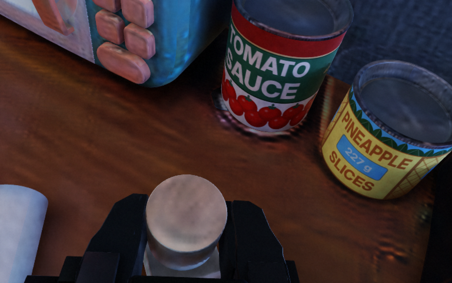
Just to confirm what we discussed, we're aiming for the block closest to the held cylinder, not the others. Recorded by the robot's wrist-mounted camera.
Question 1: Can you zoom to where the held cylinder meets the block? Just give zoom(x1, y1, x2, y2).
zoom(100, 123, 260, 283)
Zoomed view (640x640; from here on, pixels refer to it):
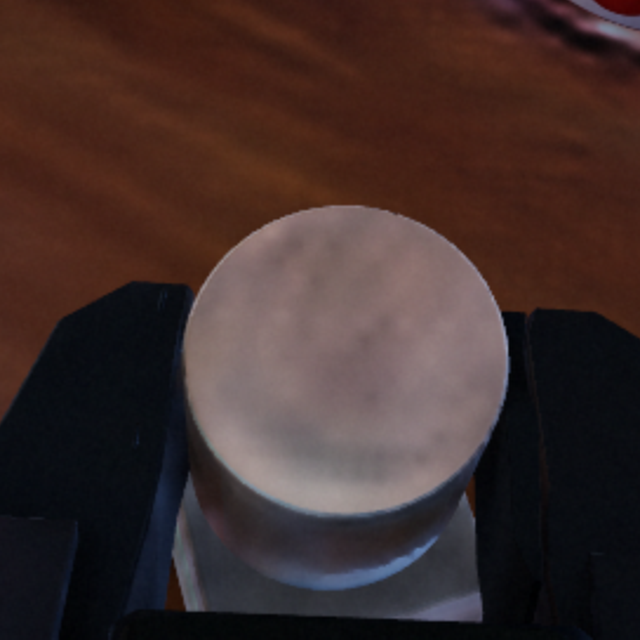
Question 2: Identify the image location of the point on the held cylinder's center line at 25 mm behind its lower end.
(345, 368)
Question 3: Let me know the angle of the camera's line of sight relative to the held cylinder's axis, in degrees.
17.0°
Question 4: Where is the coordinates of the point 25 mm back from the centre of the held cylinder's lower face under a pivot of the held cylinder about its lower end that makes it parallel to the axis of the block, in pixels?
(341, 344)
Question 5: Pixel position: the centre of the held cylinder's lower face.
(331, 447)
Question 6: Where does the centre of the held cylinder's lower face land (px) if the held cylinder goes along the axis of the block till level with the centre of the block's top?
(327, 485)
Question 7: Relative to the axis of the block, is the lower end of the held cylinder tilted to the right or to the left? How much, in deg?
Left, 1.3°
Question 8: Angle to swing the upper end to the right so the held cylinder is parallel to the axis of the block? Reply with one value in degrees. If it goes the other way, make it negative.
-1.3
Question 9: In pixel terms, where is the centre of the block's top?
(326, 502)
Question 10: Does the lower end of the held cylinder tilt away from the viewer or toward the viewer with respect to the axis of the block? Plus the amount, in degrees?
Away, 5.4°
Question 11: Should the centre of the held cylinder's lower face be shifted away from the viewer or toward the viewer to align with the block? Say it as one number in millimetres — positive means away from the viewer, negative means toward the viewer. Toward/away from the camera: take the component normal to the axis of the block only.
-2
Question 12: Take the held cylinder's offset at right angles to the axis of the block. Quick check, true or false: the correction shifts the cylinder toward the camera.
True
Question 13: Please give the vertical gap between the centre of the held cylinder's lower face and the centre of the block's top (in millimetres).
11 mm
